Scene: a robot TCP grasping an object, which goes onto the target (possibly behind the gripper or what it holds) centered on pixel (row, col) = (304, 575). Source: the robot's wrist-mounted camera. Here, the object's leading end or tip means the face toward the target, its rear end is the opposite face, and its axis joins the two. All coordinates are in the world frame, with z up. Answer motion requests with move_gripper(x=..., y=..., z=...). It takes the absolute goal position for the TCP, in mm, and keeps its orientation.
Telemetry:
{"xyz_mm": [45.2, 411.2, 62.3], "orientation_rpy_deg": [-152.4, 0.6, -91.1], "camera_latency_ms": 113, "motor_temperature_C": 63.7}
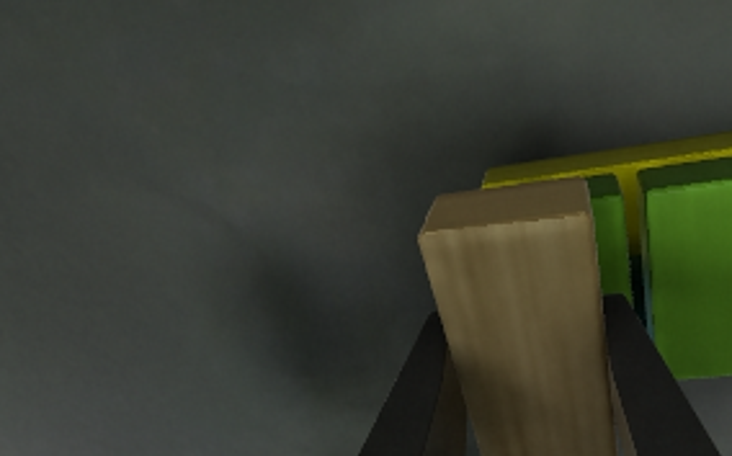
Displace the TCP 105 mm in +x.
move_gripper(x=150.2, y=411.2, z=62.3)
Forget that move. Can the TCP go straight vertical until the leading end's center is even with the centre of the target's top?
move_gripper(x=45.2, y=411.2, z=37.2)
